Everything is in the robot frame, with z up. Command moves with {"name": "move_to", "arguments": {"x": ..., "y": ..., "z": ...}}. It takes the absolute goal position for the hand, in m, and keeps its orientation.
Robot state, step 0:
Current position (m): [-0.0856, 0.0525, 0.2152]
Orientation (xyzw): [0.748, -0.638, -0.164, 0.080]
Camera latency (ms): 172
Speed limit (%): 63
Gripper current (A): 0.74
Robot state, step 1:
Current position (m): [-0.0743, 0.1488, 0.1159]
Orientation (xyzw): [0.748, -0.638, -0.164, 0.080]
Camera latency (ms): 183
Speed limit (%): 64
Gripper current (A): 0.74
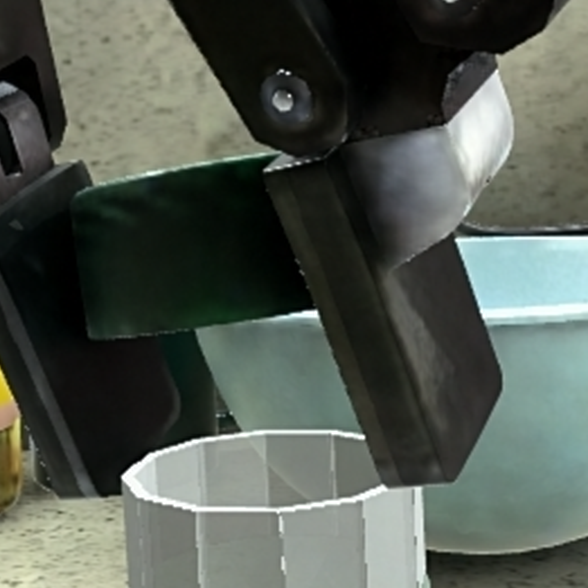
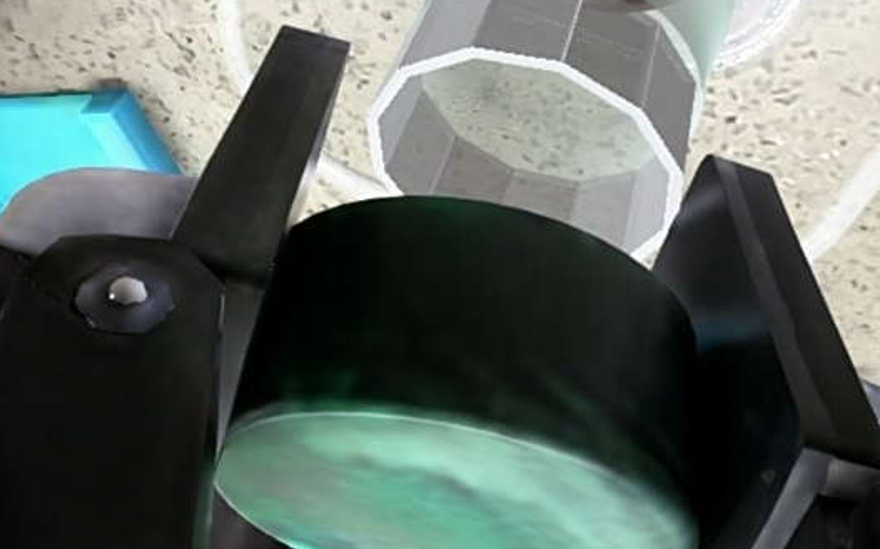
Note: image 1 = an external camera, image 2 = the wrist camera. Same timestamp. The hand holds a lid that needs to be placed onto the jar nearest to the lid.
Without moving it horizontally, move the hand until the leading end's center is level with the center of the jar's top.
{"name": "move_to", "arguments": {"x": -0.0743, "y": 0.1488, "z": 0.0971}}
